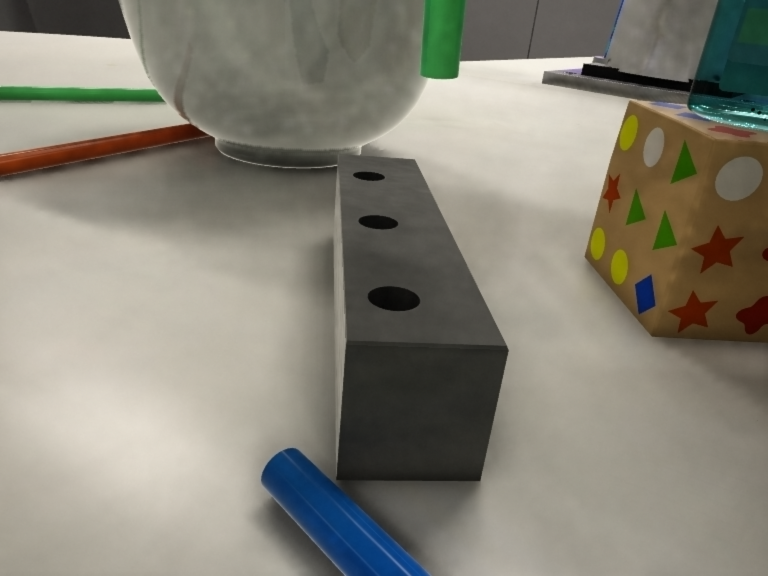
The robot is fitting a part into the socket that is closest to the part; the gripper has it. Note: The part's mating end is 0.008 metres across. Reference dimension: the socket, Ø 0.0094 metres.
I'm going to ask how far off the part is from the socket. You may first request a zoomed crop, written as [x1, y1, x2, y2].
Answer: [260, 0, 580, 320]
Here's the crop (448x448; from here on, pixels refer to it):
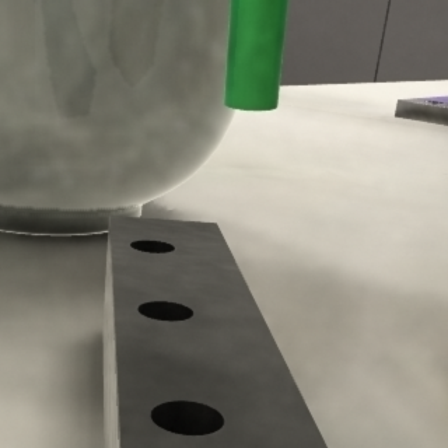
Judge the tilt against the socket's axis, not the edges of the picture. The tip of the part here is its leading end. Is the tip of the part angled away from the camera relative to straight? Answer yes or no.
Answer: yes
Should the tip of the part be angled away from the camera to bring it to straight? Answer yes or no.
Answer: no
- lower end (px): x=250, y=105
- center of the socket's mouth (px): x=165, y=310
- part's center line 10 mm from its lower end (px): x=256, y=32
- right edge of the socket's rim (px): x=193, y=313
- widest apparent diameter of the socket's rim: 56 px
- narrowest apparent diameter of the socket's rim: 20 px
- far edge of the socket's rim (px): x=167, y=301
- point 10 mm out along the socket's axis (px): x=170, y=253
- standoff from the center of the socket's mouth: 34 mm
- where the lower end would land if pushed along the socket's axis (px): x=224, y=317
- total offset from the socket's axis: 10 mm
